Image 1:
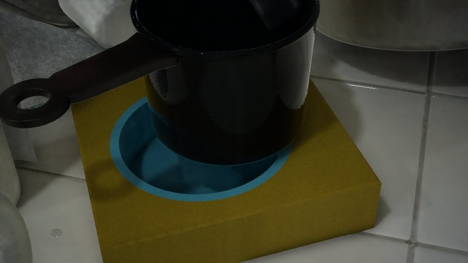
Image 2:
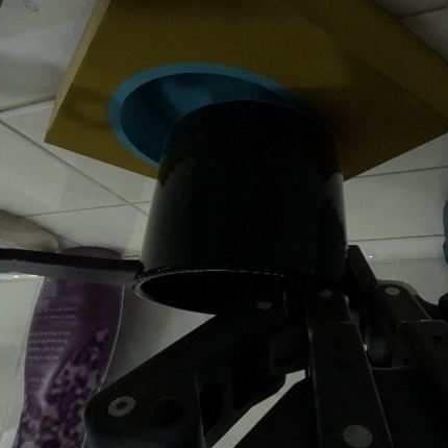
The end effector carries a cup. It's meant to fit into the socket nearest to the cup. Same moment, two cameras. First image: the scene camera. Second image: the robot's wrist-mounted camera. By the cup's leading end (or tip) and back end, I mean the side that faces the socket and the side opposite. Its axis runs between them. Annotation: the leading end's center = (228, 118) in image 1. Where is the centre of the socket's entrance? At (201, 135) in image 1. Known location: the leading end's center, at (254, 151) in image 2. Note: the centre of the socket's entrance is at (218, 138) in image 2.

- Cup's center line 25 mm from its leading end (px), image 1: (226, 74)
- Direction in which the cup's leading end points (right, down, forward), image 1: [0.02, 0.77, 0.64]
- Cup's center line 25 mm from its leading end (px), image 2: (250, 206)
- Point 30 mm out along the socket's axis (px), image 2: (210, 206)
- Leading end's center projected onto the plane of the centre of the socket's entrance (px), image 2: (254, 146)
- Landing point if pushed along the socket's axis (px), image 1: (228, 122)

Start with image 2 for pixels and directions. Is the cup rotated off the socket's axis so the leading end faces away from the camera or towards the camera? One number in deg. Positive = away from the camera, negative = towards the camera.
1

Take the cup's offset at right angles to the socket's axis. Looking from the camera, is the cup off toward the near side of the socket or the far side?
Far side
